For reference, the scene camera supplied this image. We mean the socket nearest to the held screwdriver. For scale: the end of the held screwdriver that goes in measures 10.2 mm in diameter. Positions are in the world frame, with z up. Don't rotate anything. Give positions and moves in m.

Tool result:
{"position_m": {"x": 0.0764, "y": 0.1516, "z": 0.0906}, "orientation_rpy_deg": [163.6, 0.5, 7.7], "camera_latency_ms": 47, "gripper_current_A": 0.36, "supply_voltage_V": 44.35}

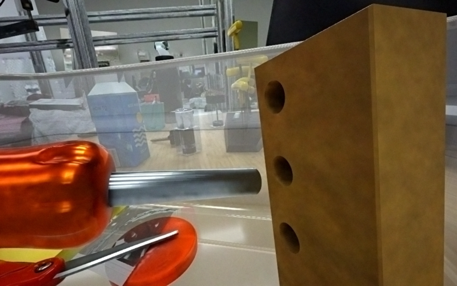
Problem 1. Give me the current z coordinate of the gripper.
0.0906
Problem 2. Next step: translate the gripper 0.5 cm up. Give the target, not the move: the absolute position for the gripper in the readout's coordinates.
{"x": 0.0764, "y": 0.1516, "z": 0.0956}
